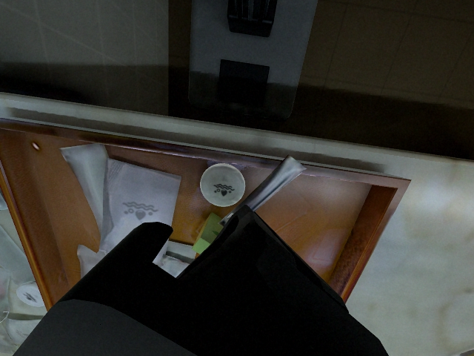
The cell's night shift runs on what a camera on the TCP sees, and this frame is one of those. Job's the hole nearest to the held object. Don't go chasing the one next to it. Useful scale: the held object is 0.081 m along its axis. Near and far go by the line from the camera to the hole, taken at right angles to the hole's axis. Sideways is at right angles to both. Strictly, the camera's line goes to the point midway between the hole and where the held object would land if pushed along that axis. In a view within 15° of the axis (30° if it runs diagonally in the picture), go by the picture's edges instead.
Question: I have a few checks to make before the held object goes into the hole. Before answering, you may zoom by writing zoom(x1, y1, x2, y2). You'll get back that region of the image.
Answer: zoom(180, 170, 280, 270)
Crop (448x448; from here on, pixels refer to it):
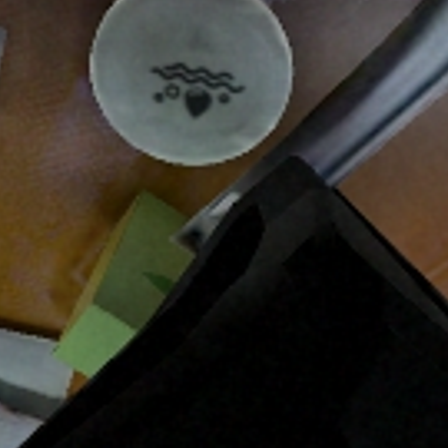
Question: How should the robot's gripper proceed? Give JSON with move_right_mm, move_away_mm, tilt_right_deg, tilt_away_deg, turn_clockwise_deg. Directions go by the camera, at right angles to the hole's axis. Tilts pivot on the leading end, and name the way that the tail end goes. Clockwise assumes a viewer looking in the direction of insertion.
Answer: {"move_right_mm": 0.0, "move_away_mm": 5.2, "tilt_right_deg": -7, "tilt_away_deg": 3, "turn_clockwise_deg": 0}
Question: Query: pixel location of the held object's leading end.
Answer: (202, 263)
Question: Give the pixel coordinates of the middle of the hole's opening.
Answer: (178, 292)
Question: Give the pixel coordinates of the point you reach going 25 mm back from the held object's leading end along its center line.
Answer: (288, 184)
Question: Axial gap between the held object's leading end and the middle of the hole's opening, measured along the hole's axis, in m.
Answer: 0.012 m
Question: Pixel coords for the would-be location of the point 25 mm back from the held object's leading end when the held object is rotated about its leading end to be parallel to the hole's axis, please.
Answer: (277, 170)
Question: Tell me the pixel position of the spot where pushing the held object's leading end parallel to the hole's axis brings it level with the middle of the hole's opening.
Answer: (168, 305)
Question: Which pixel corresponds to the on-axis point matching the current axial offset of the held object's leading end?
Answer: (211, 251)
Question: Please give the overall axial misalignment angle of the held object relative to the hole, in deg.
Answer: 7.6
